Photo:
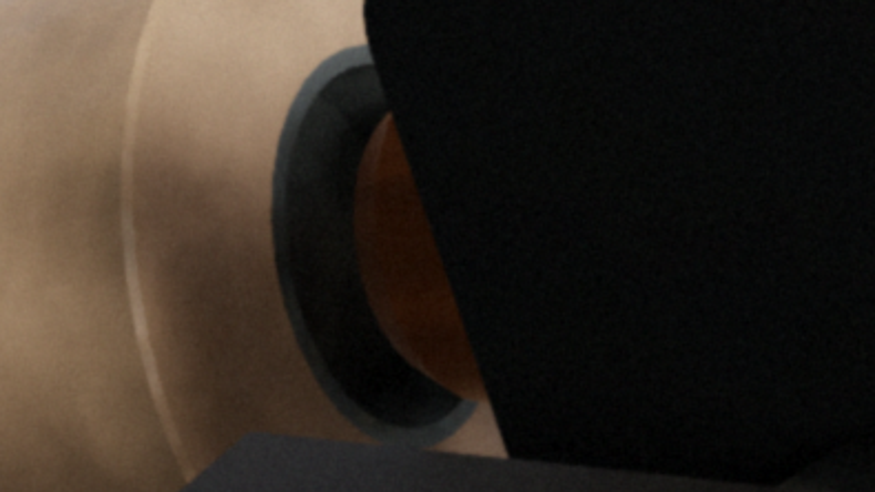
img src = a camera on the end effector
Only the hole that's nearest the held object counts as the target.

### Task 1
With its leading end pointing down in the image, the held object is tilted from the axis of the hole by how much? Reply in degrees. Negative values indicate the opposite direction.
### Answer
-1
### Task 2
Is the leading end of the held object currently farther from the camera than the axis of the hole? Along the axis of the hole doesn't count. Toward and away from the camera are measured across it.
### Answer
yes
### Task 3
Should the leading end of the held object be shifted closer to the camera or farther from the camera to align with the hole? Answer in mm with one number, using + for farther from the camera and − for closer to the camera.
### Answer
-3.9
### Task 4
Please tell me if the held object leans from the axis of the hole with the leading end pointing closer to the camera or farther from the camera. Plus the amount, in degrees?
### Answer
farther, 1°
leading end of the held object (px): (437, 237)
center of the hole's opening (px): (398, 242)
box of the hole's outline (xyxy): [285, 63, 495, 427]
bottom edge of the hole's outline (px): (428, 425)
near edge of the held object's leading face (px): (350, 252)
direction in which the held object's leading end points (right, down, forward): [-0.83, 0.19, 0.53]
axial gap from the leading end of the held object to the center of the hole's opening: 2.5 mm
